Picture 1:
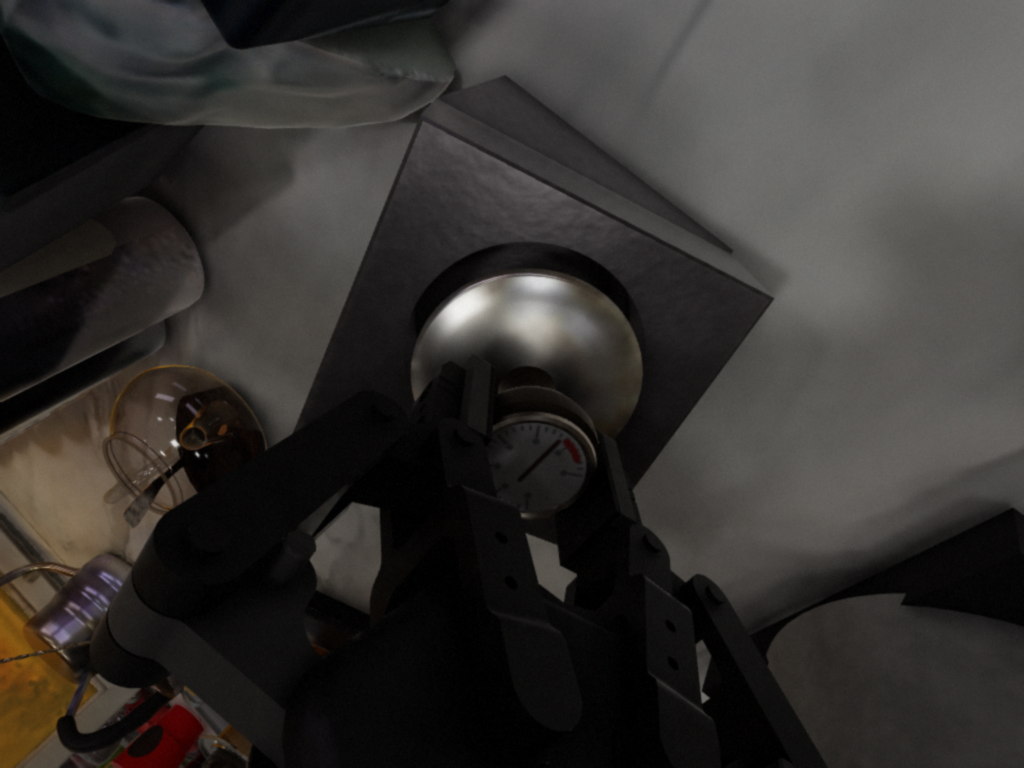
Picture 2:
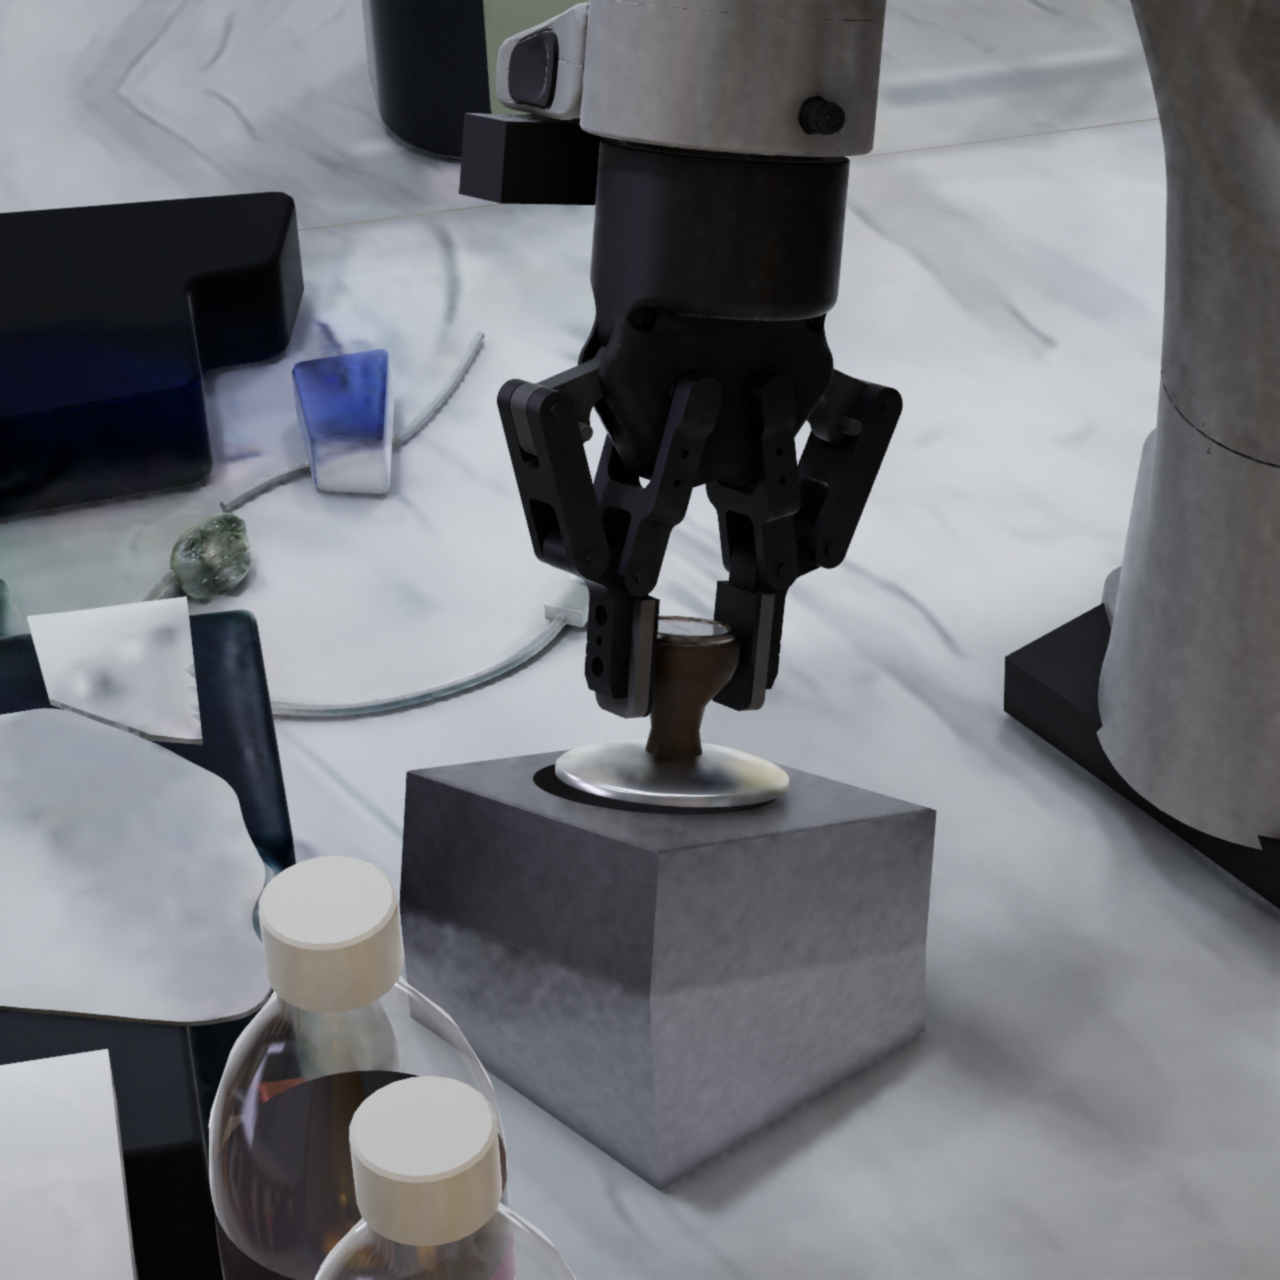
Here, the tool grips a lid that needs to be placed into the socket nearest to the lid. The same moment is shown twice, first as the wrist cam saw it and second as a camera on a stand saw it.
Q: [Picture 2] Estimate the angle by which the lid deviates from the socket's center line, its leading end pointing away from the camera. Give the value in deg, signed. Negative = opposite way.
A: 1
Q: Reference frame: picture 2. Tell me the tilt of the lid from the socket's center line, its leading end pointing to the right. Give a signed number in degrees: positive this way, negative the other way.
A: 0
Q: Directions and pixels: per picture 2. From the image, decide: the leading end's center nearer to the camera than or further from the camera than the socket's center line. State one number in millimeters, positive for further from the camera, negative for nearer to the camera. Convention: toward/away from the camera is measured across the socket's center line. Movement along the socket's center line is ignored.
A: -1.2
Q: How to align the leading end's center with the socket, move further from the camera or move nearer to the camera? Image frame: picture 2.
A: Further
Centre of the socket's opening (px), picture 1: x=524, y=359
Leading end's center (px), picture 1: x=526, y=377
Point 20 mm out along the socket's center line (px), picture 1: x=526, y=391
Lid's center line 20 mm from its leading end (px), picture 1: x=528, y=411
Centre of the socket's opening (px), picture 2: x=655, y=785
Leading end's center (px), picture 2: x=671, y=778
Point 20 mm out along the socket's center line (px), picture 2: x=659, y=722
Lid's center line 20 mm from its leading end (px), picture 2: x=676, y=715
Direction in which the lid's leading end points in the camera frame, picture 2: [-0.07, 0.98, 0.20]
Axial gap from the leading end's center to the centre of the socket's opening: 2.8 mm
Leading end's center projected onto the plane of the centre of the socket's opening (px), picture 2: x=671, y=787
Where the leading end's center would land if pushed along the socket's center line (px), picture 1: x=526, y=373
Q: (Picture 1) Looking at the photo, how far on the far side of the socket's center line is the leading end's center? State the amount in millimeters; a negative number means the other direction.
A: 5.0
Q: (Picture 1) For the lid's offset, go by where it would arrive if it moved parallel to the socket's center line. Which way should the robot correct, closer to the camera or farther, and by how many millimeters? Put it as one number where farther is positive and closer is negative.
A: -5.0 mm
